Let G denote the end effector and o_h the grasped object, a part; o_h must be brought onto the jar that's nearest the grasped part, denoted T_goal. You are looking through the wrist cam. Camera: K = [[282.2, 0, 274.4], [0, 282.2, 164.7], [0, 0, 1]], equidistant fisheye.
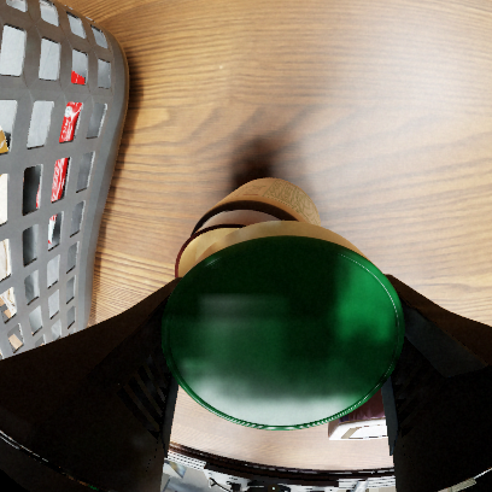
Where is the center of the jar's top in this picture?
[239, 289]
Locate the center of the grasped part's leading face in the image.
[282, 320]
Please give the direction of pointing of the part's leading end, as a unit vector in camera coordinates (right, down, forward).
[-0.01, 0.04, 1.00]
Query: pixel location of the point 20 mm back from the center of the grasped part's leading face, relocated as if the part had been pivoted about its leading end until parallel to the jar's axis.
[272, 364]
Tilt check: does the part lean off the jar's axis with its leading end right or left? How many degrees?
left, 6 deg
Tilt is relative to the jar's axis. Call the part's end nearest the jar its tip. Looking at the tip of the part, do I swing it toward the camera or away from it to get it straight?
Toward
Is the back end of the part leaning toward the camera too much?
Yes
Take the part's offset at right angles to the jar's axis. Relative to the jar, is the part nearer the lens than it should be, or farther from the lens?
Nearer
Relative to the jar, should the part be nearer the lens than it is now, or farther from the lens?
Farther
